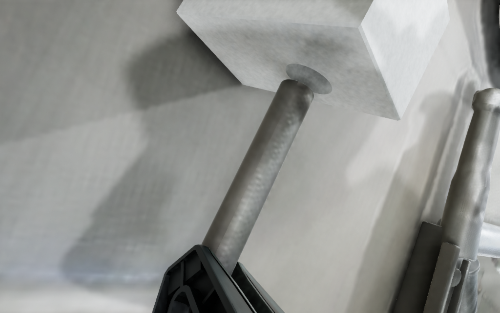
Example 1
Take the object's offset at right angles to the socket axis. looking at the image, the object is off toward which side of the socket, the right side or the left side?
the left side
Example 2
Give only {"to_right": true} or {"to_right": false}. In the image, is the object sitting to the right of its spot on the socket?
{"to_right": false}
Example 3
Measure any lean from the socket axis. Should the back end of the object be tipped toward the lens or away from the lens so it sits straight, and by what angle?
Away from the lens, 3.6°
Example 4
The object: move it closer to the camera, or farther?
Closer
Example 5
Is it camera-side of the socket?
No.
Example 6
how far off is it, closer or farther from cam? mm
farther, 2.3 mm
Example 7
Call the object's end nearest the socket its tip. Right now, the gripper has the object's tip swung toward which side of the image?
Left
